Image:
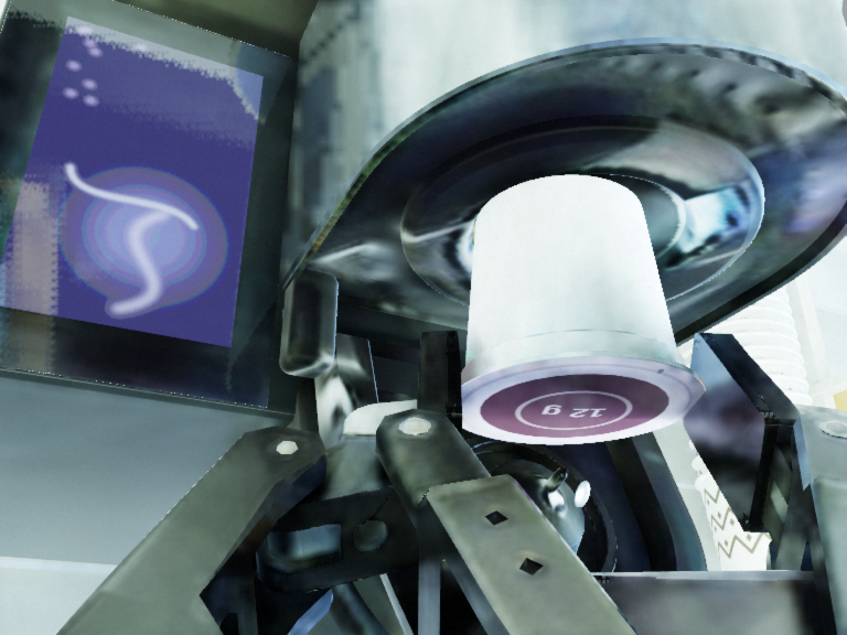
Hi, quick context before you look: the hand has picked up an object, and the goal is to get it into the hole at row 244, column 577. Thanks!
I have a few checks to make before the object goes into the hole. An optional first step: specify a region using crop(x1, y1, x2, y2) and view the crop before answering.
crop(320, 0, 810, 490)
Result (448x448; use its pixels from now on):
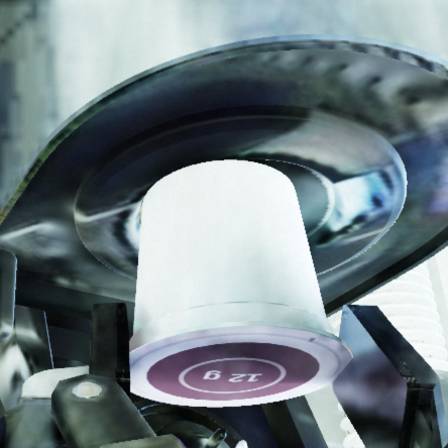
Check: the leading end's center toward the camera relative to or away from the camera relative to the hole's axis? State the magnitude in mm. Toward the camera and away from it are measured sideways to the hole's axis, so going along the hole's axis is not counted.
Toward, 15.6 mm
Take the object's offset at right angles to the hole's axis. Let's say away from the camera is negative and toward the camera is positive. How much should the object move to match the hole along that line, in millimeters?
-15.6 mm
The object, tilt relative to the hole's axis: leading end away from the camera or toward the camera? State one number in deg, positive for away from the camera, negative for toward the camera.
-1
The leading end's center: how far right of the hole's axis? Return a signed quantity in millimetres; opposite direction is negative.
-3.9
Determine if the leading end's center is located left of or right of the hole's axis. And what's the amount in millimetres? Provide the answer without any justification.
Left, 3.9 mm
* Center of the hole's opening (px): (235, 224)
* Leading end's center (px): (217, 202)
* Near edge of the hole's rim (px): (230, 162)
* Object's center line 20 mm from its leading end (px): (223, 275)
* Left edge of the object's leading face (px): (142, 210)
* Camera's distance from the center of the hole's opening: 20.3 cm
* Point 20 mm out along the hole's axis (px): (242, 292)
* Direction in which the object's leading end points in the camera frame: [0.00, -0.90, 0.44]
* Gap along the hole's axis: 2.7 mm
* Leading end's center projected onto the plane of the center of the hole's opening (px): (216, 192)
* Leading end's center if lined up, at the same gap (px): (236, 233)
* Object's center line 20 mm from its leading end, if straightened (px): (224, 274)
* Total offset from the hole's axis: 16.1 mm
